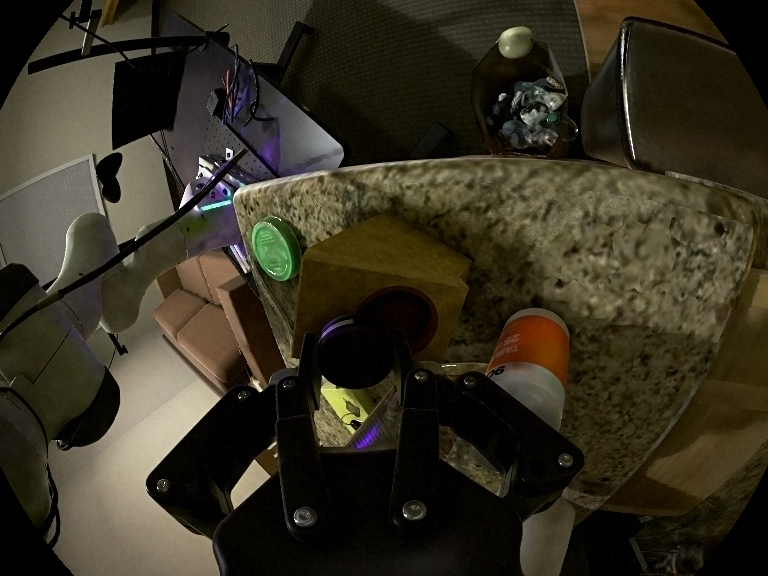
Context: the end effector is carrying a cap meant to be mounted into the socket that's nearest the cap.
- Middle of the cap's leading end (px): (355, 345)
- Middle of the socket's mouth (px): (396, 325)
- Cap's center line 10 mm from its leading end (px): (355, 356)
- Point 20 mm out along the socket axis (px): (402, 346)
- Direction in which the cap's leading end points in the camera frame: [-0.11, -0.39, 0.91]
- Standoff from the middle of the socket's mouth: 6 mm
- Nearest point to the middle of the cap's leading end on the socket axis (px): (398, 331)

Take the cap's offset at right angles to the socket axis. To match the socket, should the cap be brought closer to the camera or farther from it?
Closer
